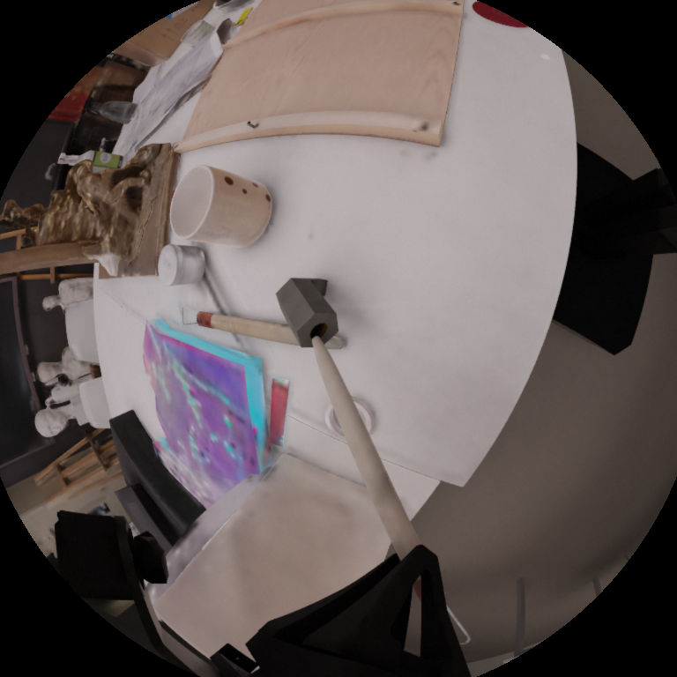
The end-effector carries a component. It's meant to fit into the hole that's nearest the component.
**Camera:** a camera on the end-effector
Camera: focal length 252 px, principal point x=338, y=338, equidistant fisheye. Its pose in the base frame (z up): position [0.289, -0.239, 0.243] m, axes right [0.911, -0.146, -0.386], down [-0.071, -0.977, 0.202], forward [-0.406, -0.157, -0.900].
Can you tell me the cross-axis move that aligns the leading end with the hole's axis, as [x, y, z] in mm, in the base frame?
[4.4, 4.5, -0.1]

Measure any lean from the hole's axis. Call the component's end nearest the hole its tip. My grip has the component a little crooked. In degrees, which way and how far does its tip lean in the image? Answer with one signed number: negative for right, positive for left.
-7°

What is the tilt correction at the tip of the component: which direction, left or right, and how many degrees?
Left, 7°

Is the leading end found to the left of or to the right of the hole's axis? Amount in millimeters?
5 mm left

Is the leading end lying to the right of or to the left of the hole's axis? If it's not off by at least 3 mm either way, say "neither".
left

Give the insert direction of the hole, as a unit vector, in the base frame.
[-0.62, 0.60, -0.51]

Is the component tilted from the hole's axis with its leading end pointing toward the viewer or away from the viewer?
away

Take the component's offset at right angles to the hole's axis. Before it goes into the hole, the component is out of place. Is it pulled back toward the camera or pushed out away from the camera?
Pushed out

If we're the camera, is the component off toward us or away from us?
away from us
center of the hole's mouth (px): x=318, y=331
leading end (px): x=315, y=338
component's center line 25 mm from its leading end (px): x=325, y=361
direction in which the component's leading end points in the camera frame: [-0.34, -0.68, 0.65]
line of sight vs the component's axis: 47°
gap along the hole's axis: 1 mm
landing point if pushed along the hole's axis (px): x=314, y=337
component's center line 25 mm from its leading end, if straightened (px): x=329, y=360
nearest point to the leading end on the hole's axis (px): x=319, y=332
